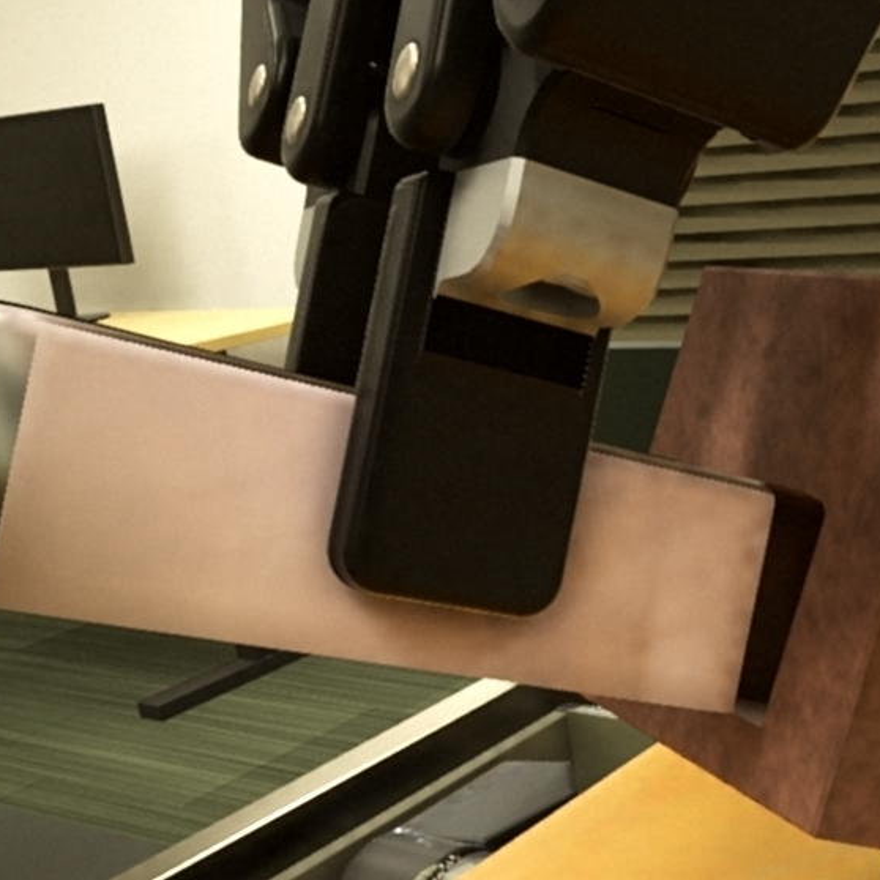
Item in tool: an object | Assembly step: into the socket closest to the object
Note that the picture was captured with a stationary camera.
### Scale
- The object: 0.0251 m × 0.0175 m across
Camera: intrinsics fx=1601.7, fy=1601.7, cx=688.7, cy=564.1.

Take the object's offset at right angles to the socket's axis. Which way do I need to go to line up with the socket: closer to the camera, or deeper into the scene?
Deeper into the scene.

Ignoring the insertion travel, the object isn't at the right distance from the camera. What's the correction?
Move it farther from the camera.

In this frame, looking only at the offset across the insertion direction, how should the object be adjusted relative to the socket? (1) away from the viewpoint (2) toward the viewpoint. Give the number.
1

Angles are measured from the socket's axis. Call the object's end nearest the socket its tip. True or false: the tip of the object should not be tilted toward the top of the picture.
True

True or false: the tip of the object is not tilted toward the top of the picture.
False

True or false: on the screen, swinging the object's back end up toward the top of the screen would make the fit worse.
False

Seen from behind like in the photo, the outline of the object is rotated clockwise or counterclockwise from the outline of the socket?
counterclockwise
